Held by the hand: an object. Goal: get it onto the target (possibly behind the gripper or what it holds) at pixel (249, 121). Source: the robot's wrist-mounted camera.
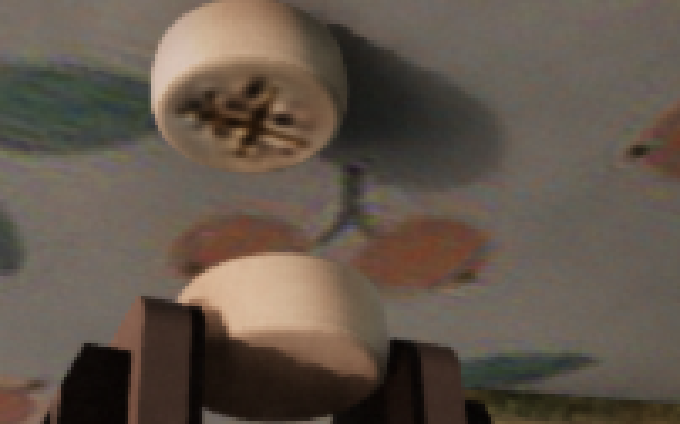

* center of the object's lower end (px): (279, 304)
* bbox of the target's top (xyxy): [154, 57, 344, 177]
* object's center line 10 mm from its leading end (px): (281, 380)
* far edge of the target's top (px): (251, 177)
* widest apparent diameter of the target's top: 190 px
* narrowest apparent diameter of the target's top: 120 px
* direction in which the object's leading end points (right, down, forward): [-0.05, -0.87, 0.50]
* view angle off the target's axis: 51°
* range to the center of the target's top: 15.6 cm
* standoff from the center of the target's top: 26 mm
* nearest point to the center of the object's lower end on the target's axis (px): (249, 297)
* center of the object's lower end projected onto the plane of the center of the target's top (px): (277, 129)
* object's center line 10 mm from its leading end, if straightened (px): (280, 380)
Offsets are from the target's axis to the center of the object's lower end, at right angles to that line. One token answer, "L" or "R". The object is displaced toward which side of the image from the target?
R
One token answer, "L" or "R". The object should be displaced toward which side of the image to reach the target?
L
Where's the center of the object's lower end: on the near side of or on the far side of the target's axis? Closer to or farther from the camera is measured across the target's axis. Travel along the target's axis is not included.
far side
